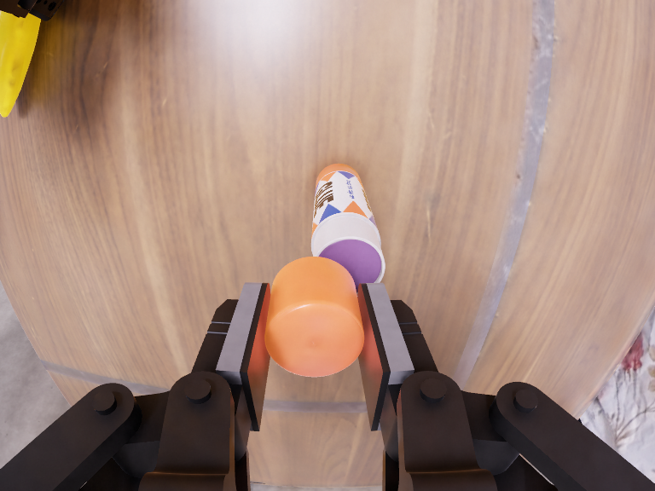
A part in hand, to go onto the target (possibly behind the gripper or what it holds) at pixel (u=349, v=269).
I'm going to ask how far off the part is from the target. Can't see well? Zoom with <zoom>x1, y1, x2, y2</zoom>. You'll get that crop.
<zoom>220, 190, 430, 400</zoom>
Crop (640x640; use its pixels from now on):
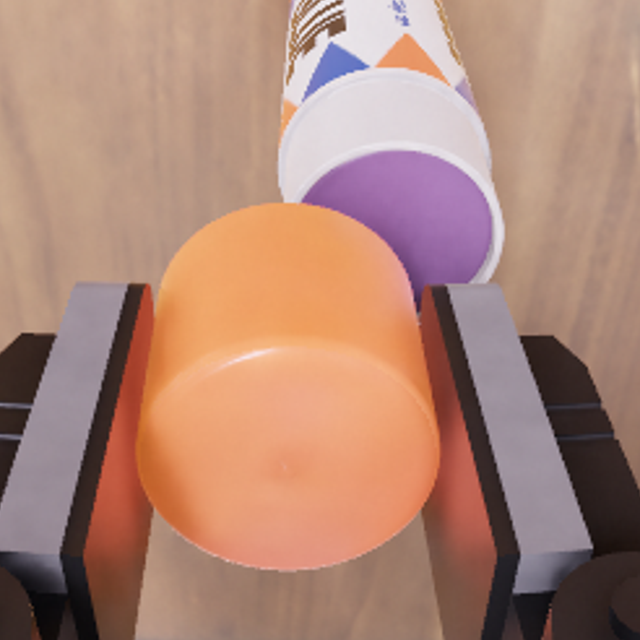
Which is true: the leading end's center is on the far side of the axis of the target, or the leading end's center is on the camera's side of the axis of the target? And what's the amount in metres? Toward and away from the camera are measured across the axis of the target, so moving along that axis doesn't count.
far side, 0.003 m
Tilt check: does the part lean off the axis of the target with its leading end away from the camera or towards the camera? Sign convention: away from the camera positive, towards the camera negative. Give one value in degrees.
+4
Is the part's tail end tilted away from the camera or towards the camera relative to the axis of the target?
towards
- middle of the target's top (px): (393, 242)
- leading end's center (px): (285, 317)
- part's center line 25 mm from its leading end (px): (288, 472)
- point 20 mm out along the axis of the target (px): (406, 353)
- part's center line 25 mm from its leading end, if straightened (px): (278, 487)
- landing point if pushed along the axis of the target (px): (287, 271)
